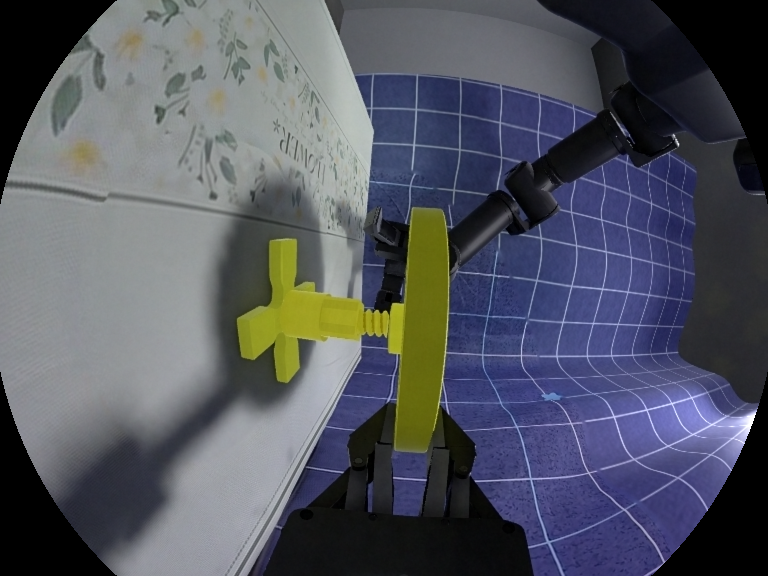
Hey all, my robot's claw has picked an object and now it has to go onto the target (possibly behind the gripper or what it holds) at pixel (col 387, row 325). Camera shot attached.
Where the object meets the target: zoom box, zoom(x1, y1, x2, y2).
zoom(360, 290, 460, 390)
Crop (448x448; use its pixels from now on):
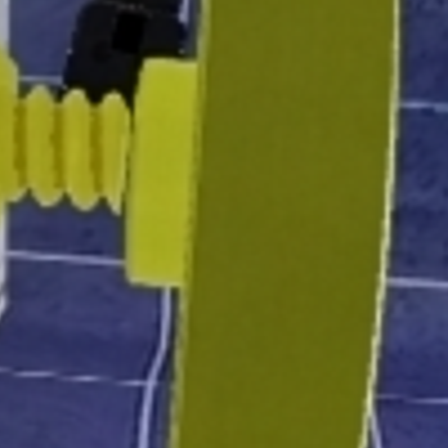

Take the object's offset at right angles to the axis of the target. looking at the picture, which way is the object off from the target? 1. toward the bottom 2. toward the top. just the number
1

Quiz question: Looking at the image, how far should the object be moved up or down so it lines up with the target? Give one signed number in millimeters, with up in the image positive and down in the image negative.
+2 mm

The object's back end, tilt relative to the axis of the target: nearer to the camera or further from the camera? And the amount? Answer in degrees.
Nearer, 1 degree
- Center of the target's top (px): (123, 159)
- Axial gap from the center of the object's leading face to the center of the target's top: 3 mm
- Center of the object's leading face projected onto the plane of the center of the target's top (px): (122, 169)
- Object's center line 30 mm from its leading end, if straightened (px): (301, 185)
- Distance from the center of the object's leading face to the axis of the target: 2 mm
